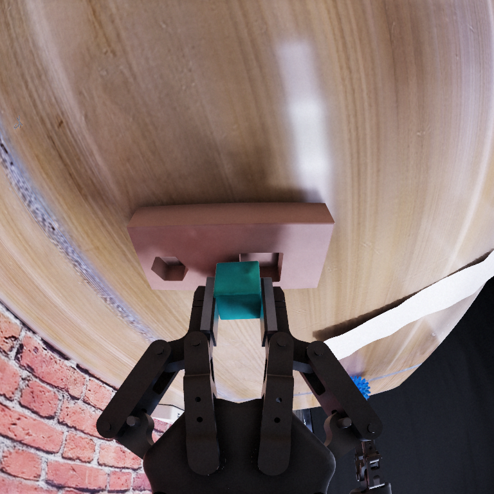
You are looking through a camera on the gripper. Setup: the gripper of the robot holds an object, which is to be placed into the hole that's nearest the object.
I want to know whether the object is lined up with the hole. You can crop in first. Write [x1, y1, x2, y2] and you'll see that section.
[160, 200, 320, 360]
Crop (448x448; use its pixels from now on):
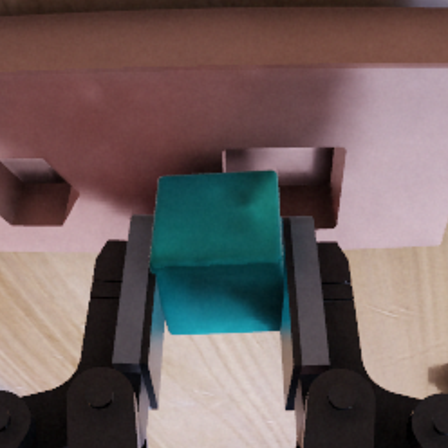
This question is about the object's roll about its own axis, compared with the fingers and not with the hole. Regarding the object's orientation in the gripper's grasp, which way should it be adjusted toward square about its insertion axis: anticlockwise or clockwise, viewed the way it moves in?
Clockwise
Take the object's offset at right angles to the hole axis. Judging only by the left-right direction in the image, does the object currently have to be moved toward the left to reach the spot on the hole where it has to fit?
No
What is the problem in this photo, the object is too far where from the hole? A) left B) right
A
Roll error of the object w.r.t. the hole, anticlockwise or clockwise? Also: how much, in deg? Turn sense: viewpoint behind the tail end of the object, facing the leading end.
3° anticlockwise
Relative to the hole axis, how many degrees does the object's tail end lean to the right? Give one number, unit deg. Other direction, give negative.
0
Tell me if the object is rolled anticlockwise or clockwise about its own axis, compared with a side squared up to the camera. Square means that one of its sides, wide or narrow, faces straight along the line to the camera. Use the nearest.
anticlockwise
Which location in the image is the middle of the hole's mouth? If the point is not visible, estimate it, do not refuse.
(283, 191)
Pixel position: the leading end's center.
(222, 211)
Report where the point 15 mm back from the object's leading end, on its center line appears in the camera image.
(221, 262)
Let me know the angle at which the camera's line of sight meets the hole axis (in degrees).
47
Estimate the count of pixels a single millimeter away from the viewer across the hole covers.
2.9
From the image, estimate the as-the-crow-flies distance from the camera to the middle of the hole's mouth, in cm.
16.0 cm
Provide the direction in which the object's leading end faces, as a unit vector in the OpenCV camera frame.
[-0.01, -0.66, 0.75]
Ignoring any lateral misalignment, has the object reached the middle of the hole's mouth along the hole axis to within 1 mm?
no
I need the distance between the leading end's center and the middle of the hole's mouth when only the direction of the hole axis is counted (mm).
4.0
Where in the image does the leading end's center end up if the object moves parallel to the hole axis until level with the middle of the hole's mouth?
(222, 198)
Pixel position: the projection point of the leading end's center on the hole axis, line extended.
(284, 204)
